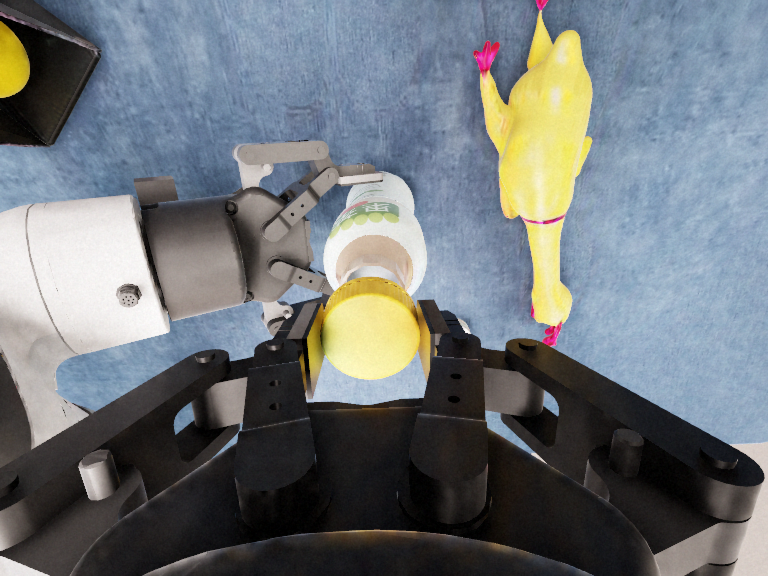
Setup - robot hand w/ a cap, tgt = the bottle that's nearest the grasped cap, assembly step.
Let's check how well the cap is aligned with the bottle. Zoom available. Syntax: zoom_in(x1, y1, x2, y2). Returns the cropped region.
zoom_in(250, 240, 430, 420)
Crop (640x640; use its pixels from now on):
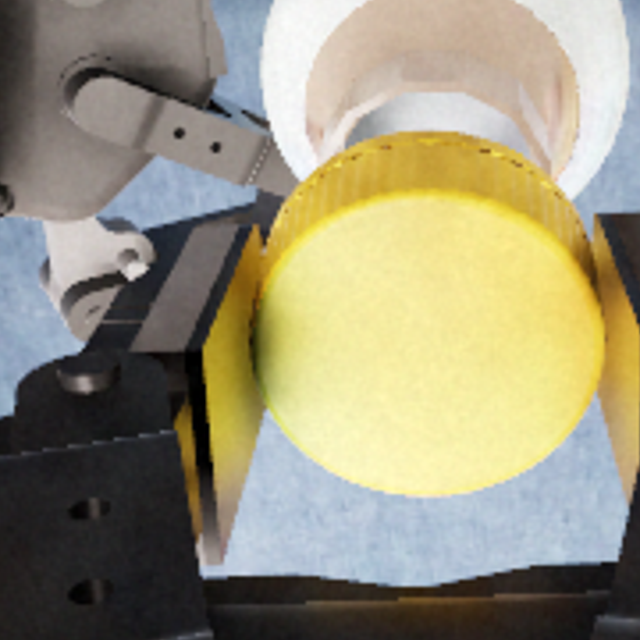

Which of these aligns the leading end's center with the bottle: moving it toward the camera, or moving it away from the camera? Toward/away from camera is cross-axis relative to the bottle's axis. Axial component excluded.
away

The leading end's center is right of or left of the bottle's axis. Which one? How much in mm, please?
0 mm
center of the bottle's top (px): [435, 191]
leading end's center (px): [429, 280]
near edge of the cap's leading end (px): [436, 127]
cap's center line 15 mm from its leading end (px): [428, 346]
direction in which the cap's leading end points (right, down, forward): [-0.02, -0.40, 0.91]
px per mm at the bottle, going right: 7.1
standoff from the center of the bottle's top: 32 mm
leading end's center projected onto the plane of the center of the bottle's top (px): [434, 171]
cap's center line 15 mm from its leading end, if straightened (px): [426, 347]
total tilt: 1 degree
